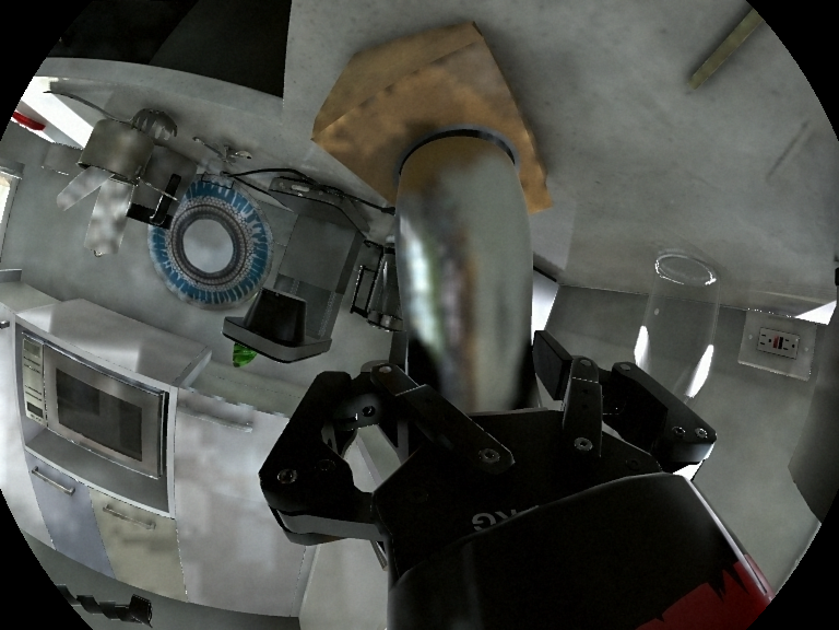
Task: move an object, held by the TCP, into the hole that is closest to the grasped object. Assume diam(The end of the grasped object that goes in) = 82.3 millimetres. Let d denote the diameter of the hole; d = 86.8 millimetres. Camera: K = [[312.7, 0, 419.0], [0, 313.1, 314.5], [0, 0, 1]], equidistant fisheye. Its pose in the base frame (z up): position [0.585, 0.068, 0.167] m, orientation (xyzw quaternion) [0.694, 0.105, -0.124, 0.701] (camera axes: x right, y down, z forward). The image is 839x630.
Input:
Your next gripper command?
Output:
Swing the object's rear end 7 deg right and 3 deg to the near side, pivoting on its leading end. Shift the object 8 mm to the far side. Then push it straight in.
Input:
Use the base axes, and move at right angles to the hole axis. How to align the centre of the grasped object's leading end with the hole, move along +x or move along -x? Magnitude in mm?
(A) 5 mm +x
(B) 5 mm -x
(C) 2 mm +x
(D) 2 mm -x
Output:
C
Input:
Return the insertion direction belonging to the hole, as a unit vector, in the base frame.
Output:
[-0.41, -0.34, -0.85]
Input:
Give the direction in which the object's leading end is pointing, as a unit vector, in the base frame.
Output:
[-0.32, -0.26, -0.91]
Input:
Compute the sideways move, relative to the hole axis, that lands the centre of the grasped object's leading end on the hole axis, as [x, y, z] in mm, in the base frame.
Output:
[2.3, -7.5, 1.9]
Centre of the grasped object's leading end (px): (458, 174)
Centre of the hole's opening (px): (457, 175)
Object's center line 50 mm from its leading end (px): (462, 234)
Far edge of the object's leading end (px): (465, 204)
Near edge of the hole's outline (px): (446, 131)
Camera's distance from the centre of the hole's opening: 23.8 cm
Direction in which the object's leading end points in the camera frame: [0.00, -0.97, 0.25]
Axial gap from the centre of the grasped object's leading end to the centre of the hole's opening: 7 mm
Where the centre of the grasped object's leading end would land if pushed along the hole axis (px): (456, 167)
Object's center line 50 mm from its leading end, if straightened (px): (471, 230)
